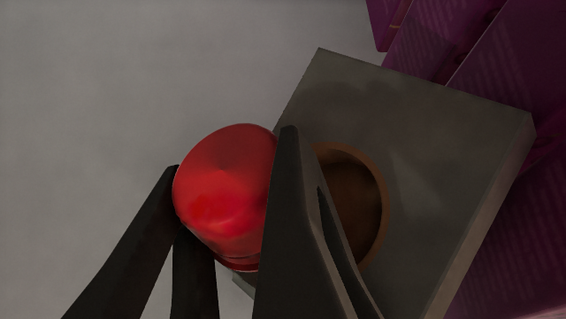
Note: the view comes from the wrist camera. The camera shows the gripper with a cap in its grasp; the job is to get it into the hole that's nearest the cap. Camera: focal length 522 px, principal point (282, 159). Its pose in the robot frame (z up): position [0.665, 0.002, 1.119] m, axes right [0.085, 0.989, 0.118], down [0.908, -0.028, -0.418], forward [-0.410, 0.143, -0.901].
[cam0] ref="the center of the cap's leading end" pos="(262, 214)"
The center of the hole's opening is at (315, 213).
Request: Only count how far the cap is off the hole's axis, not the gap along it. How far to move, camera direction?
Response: 5.0 mm toward the camera.

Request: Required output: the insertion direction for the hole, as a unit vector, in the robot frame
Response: [0.00, 0.59, -0.81]

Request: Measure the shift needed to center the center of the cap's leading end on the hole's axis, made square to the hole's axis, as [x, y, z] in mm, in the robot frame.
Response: [-2.4, 6.4, 4.7]

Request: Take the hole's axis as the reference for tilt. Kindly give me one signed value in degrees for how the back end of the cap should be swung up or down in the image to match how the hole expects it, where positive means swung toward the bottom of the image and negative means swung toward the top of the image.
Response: +14°

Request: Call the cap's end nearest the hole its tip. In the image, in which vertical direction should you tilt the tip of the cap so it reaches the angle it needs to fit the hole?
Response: Up

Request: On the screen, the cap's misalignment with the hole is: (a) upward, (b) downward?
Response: (b) downward
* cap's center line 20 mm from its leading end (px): (224, 172)
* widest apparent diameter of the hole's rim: 138 px
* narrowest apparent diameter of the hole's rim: 120 px

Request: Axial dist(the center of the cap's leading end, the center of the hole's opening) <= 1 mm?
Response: no
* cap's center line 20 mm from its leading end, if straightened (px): (216, 193)
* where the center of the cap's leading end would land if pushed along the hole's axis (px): (292, 227)
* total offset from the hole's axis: 8.3 mm
